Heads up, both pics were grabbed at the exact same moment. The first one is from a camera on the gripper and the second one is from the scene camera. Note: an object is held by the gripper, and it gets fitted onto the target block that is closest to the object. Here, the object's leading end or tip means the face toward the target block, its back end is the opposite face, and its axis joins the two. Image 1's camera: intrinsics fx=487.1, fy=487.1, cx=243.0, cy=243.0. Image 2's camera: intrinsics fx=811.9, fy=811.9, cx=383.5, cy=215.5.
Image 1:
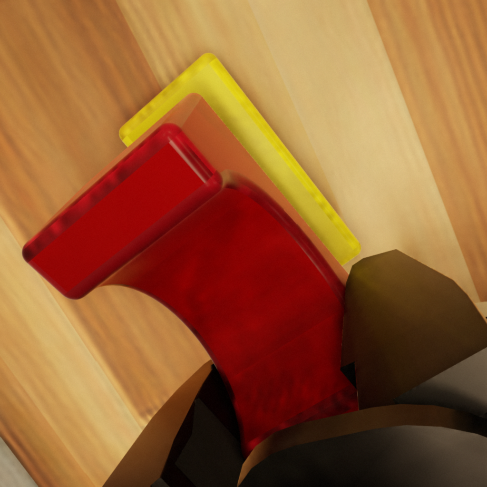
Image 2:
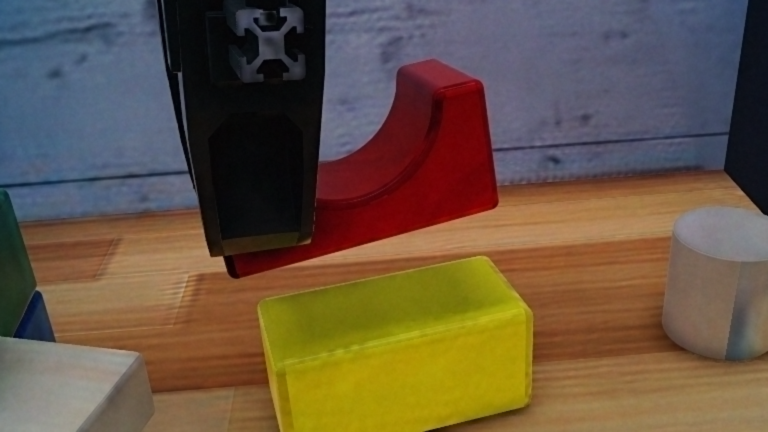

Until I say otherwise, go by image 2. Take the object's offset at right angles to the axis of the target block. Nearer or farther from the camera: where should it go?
nearer
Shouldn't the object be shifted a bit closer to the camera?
Yes
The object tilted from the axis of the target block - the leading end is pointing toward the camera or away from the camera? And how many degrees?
toward, 5 deg
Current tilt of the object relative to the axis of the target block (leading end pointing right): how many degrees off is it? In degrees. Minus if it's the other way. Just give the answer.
+6
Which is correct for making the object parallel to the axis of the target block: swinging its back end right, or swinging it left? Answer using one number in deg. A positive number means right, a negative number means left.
+6
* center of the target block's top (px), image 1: (243, 194)
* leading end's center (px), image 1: (239, 253)
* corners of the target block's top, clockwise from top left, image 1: (113, 132), (208, 49), (365, 252), (273, 317)
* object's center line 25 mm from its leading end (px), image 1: (232, 325)
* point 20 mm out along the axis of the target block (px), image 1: (242, 215)
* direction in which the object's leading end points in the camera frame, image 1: [0.04, -0.42, 0.90]
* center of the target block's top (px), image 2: (391, 303)
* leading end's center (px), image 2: (354, 221)
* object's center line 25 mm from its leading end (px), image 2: (333, 115)
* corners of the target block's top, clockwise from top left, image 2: (255, 297), (487, 251), (535, 310), (273, 367)
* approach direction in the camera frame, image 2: [0.06, 0.89, 0.46]
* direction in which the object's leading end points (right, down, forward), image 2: [0.17, 0.91, 0.39]
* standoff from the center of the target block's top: 2.01 cm
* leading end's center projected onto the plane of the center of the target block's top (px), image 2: (361, 296)
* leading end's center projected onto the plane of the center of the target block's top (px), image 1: (241, 227)
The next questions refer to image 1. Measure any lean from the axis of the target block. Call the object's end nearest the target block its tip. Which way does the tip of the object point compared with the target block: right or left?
Right
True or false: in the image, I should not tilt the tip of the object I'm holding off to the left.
False
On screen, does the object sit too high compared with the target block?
No
